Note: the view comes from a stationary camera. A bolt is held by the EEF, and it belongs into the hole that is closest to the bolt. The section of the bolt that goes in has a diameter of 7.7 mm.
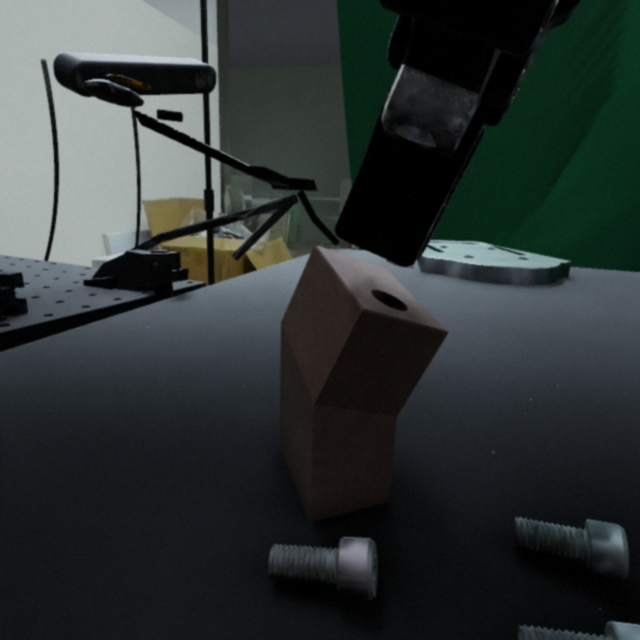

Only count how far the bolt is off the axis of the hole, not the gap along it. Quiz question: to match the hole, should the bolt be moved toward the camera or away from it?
Toward it
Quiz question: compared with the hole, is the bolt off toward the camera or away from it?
Away from it
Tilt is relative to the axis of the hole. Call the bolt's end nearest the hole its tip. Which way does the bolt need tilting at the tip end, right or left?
Left
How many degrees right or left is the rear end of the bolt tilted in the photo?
11° left.
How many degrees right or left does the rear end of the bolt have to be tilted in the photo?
11° right.
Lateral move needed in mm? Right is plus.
2.0 mm
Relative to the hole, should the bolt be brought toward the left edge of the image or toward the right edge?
It should be brought toward the right edge.
